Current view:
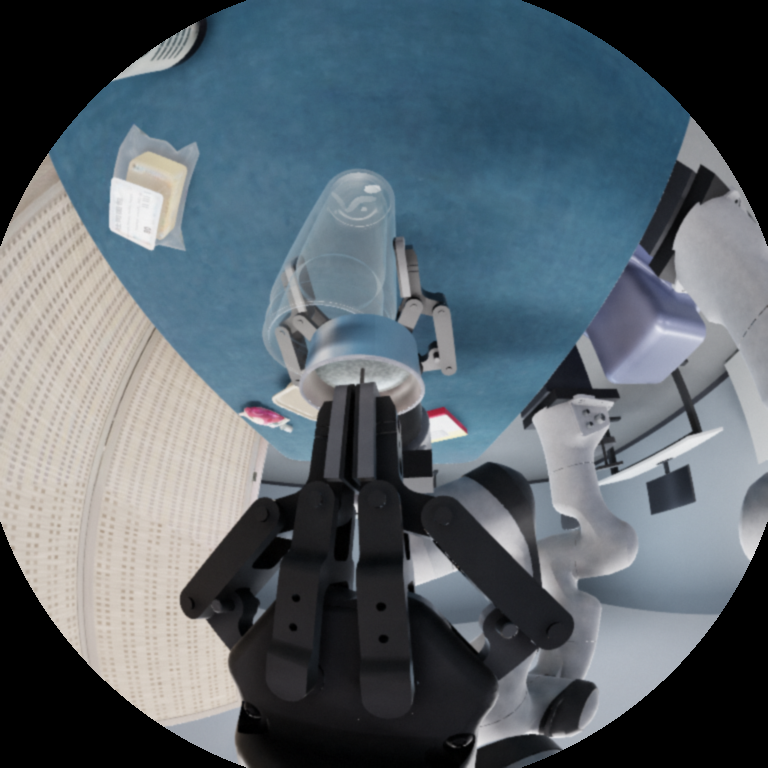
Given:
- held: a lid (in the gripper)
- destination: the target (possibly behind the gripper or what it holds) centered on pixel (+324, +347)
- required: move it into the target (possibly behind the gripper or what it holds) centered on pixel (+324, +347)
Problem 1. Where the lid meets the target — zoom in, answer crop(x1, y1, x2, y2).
crop(130, 200, 490, 560)
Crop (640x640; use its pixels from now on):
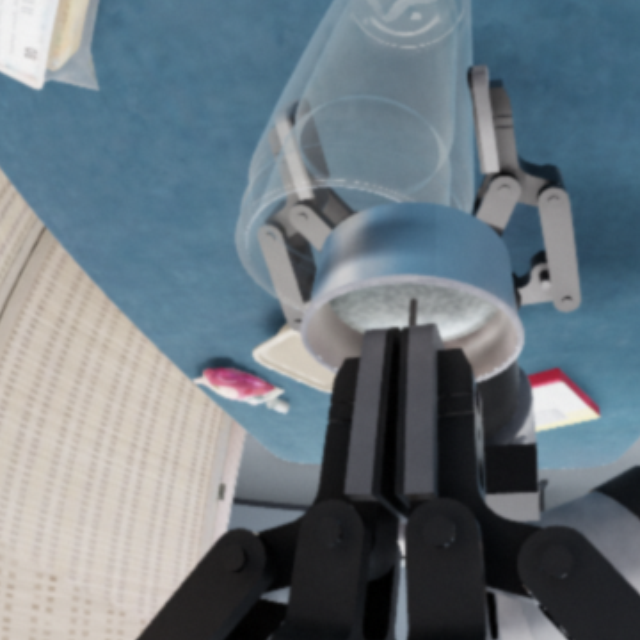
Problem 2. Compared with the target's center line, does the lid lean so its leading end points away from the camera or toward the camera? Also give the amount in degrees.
away, 1 degree
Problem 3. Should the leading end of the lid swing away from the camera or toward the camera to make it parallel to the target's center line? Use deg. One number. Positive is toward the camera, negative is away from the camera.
1
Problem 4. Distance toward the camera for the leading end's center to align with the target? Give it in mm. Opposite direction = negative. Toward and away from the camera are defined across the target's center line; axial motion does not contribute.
-7
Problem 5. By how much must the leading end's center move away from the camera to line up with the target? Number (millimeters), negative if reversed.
7
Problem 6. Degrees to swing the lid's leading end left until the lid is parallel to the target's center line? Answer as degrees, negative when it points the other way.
-2
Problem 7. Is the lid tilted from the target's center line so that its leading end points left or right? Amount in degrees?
left, 2 degrees
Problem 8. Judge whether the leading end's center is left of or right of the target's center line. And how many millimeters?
right, 18 mm
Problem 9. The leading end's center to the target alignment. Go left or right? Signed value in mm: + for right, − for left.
-18
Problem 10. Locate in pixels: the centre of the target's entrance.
(346, 262)
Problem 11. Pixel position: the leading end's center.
(414, 269)
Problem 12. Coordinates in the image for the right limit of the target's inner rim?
(446, 275)
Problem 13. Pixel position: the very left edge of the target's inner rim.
(247, 251)
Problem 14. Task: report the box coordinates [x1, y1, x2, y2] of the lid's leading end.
[320, 201, 509, 319]
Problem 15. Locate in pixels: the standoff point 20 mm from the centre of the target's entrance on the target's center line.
(335, 327)
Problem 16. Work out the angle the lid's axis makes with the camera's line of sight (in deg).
52 degrees
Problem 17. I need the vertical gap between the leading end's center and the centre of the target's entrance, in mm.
5 mm
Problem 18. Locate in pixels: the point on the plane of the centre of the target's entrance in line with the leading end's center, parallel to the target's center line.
(416, 254)
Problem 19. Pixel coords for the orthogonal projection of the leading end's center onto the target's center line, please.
(343, 277)
